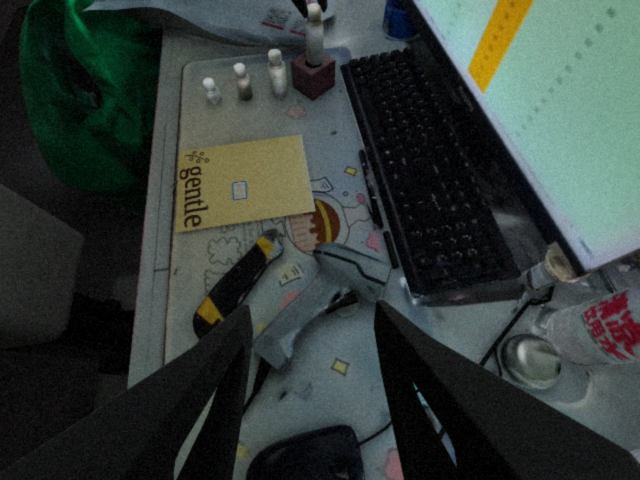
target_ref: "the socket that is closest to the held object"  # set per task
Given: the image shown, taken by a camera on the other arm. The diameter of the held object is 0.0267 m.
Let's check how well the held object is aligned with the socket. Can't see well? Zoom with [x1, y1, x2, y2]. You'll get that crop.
[260, 0, 360, 100]
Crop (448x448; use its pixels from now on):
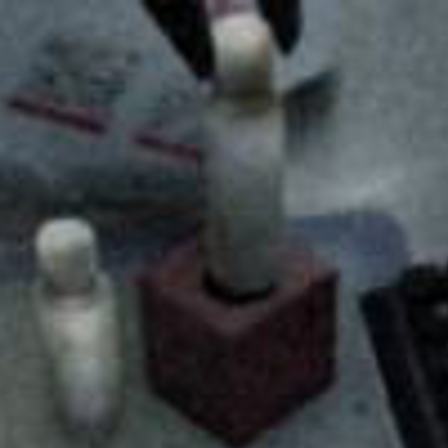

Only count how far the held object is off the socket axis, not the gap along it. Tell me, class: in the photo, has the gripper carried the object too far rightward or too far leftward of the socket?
It has carried it too far rightward.

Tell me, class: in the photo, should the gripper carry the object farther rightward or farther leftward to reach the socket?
It should carry it farther leftward.

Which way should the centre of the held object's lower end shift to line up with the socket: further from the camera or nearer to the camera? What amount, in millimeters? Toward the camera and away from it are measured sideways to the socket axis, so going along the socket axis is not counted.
Unclear from this view: probably between 2.0 mm further and 13.0 mm further. A closer look or another angle would help.

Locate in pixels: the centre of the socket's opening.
[239, 280]

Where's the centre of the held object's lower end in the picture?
[247, 272]

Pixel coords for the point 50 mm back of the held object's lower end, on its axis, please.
[243, 129]

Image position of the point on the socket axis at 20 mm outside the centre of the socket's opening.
[237, 227]

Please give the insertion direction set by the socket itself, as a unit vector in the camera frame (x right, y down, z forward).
[0.02, 0.43, 0.90]

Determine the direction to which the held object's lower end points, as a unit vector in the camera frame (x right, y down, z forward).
[0.02, 0.41, 0.91]

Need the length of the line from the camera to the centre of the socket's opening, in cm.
58.5 cm

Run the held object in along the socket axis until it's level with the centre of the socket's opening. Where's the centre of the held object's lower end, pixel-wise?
[248, 287]
